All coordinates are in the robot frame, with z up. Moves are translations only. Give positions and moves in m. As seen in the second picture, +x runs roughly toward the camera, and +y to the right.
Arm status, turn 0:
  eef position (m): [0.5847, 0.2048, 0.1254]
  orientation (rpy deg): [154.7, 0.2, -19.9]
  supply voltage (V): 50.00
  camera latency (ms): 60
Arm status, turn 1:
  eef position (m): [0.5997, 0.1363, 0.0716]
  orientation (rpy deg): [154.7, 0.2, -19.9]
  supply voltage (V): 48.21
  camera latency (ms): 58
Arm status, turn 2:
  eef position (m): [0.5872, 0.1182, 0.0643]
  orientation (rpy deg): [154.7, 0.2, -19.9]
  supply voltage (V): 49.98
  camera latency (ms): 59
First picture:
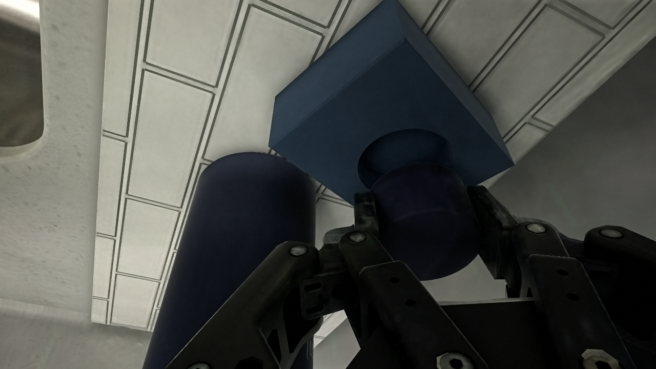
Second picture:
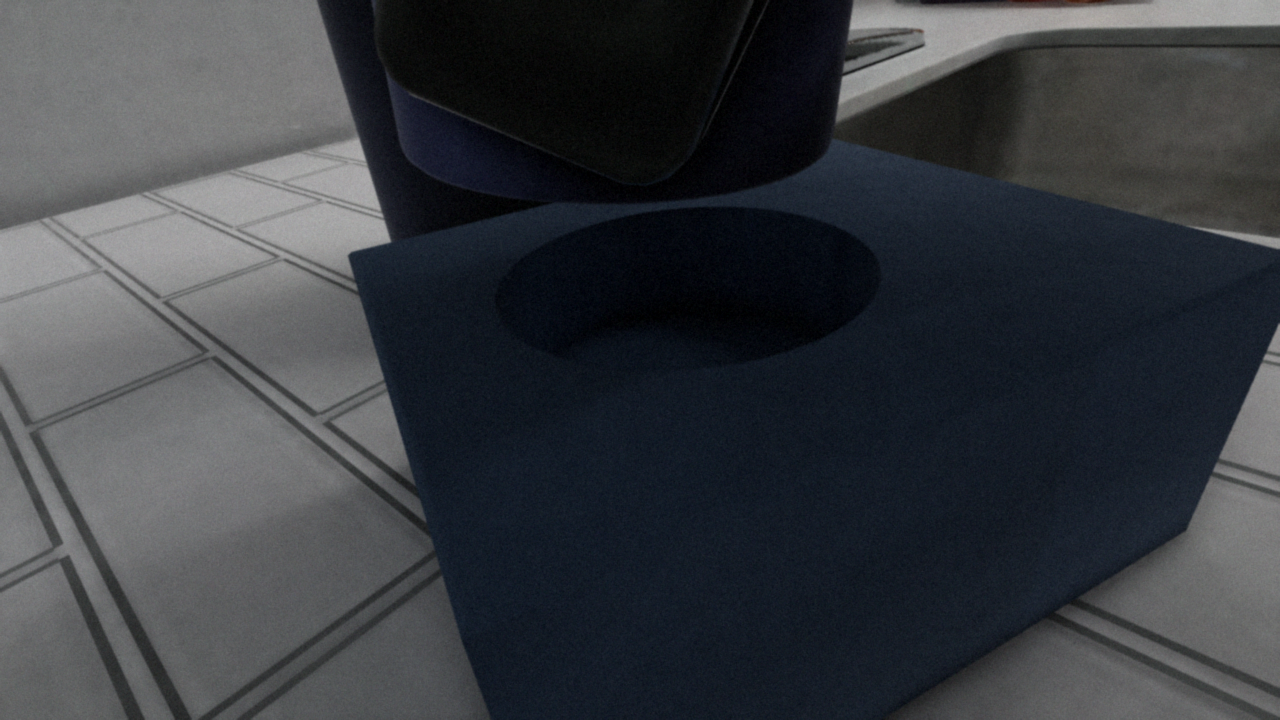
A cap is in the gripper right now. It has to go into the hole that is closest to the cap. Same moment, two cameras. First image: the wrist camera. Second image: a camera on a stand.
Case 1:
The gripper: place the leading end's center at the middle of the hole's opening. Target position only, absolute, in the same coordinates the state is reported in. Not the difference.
[0.5870, 0.1238, 0.0485]
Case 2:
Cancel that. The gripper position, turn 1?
[0.5997, 0.1363, 0.0716]
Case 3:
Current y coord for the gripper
0.1182 m
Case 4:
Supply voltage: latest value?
49.98 V
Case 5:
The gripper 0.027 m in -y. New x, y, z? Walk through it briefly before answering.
Now at [0.5872, 0.1182, 0.0643]
Move by [0.0000, -0.0270, 0.0000]
x: 0.5872 + 0.0000 = 0.5872
y: 0.1182 - 0.0270 = 0.0912
z: 0.0643 + 0.0000 = 0.0643
So: [0.5872, 0.0912, 0.0643]
